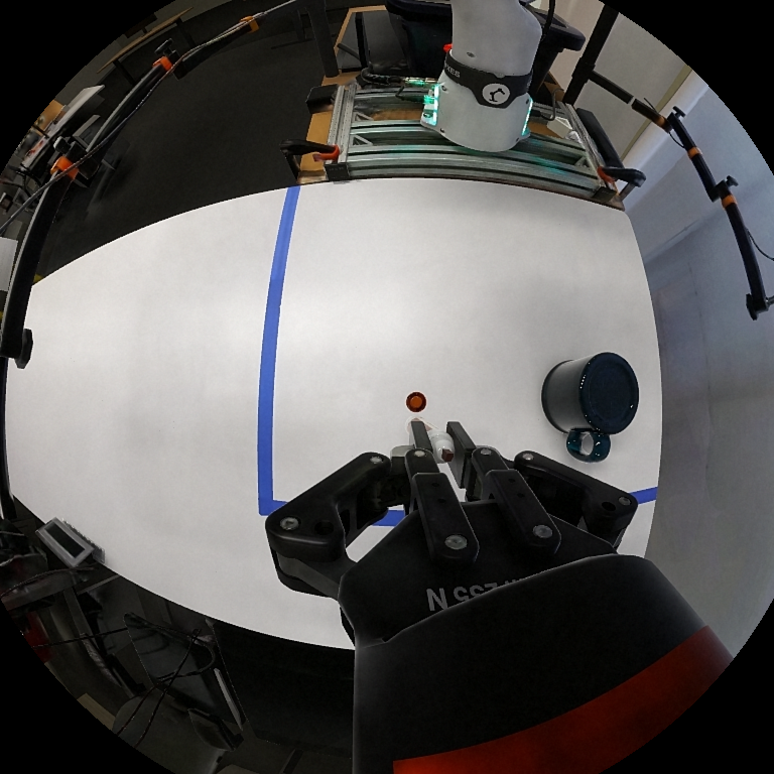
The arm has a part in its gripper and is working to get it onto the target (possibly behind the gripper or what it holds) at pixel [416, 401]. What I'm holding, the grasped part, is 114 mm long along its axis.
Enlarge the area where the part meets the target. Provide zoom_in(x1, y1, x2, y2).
zoom_in(380, 360, 490, 470)
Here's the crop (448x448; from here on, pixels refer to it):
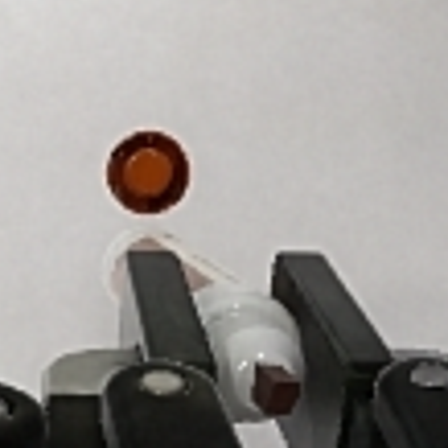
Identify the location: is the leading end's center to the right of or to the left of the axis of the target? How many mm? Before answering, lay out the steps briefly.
Leading end at (145, 269), target at (149, 171)
Gap along the axis ≈ 15.0 mm
Pushed straight on, it lands at (142, 265)
Its miss has a component of 6.8 px left
Scale that way ≈ 4.74 px/mm
Offset = 6.8 / 4.74 = 1.4 mm
So: 1.4 mm left
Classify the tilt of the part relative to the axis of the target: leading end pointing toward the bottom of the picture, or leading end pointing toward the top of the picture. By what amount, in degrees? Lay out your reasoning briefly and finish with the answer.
Leading end at (145, 269)
50 mm back along its center line: (187, 309)
If it were straight, that would be at (156, 284)
The difference has a component of 24.9 px toward the bottom of the picture
At about 6.28 px/mm, that's 24.9 / 6.28 = 4.0 mm
Its back end leans asin(4.0 / 50) = 5° that way, so its leading end points toward the top of the picture
So: 5° up
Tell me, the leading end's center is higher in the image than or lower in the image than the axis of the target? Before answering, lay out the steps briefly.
Leading end at (145, 269), target at (149, 171)
Gap along the axis ≈ 15.0 mm
Pushed straight on, it lands at (142, 265)
Its miss has a component of 94.0 px toward the bottom of the picture
Scale that way ≈ 4.75 px/mm
Offset = 94.0 / 4.75 = 19.8 mm
So: lower
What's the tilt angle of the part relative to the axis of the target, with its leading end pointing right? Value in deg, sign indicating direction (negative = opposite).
-6
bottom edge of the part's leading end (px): (144, 312)
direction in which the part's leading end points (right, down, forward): [-0.04, 0.00, 1.00]
